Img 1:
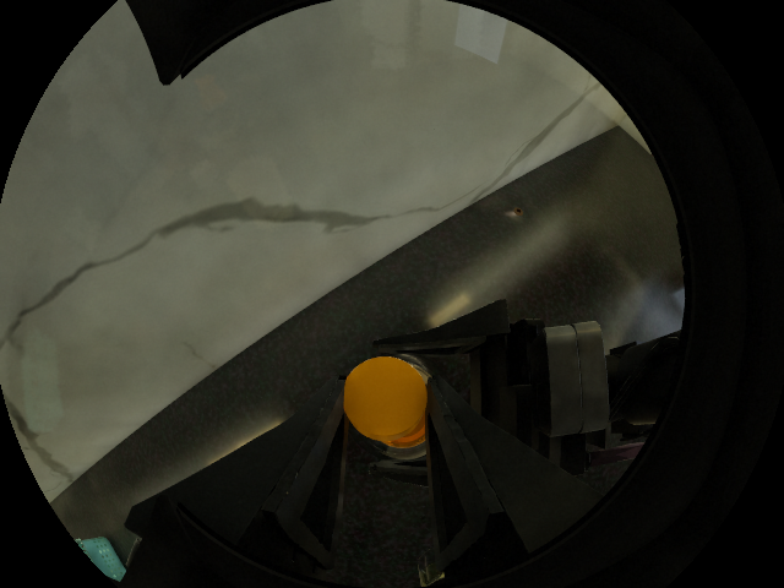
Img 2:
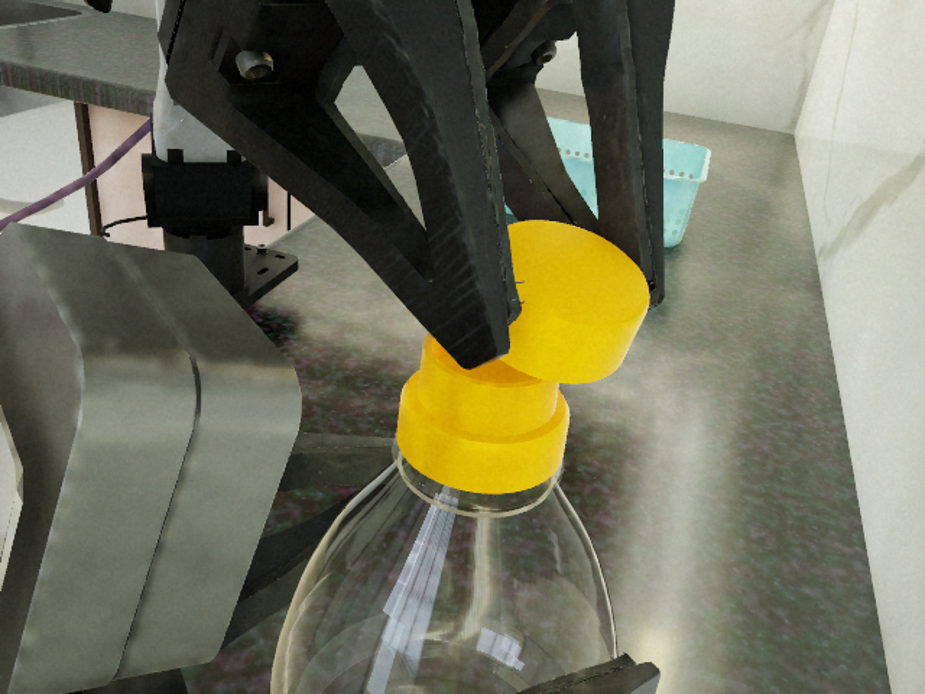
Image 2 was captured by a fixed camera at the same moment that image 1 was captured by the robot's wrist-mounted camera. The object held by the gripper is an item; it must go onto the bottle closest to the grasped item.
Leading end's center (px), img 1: (385, 403)
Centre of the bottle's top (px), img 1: (404, 415)
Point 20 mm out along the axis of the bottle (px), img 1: (406, 419)
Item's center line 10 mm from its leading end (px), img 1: (384, 396)
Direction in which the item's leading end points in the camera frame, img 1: [-0.01, 0.58, 0.81]
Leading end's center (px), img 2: (546, 325)
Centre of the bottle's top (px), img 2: (493, 347)
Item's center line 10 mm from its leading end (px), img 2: (564, 280)
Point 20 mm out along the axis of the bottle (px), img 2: (508, 243)
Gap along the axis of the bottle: 5.4 mm
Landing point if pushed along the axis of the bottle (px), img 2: (541, 351)
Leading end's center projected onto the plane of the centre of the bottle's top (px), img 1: (385, 402)
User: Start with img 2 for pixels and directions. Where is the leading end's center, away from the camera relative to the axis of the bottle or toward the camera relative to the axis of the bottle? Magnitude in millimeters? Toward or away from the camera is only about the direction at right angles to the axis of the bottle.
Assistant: Away, 1.4 mm
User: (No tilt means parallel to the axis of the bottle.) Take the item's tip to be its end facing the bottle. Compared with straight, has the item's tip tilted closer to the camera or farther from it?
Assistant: Farther from the camera.
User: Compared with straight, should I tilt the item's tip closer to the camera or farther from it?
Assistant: Closer to the camera.
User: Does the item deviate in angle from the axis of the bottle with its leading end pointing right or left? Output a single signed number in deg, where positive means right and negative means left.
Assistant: -9
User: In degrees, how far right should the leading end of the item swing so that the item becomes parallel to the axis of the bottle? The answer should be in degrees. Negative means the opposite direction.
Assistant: 9
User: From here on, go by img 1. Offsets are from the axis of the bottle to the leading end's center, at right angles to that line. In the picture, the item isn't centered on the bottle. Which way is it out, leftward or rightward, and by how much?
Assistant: Leftward, 7.2 mm
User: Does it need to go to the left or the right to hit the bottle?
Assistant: right
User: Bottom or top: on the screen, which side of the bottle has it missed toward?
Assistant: top
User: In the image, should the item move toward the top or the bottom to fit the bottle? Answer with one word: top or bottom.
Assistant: bottom
